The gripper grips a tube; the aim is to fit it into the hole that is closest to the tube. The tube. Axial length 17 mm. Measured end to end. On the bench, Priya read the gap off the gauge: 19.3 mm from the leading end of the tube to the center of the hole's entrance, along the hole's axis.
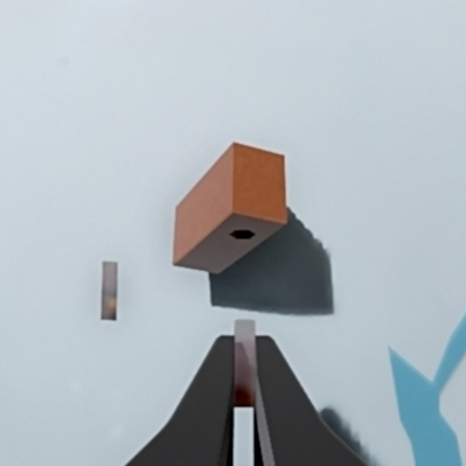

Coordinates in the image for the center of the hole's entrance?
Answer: (242, 234)
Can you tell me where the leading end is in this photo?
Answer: (244, 320)
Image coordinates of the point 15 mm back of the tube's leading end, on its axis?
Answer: (244, 398)
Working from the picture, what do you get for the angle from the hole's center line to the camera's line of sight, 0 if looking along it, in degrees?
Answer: 67°
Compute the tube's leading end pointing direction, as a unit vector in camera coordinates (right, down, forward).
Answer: [0.01, -0.92, 0.40]
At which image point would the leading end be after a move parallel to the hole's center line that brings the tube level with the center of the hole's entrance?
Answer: (245, 230)
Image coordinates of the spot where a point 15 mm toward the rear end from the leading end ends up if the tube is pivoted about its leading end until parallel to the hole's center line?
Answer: (244, 397)
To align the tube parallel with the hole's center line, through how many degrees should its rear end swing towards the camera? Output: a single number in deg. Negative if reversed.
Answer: 6
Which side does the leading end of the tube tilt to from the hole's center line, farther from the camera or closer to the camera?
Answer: Closer
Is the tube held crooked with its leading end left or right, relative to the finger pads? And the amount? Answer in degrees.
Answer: 0°
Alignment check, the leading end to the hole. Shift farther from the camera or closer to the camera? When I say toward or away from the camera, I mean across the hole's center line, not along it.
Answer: Farther
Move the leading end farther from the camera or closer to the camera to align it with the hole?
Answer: Farther
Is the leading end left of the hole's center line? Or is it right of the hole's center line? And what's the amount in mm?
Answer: Right, 0.5 mm
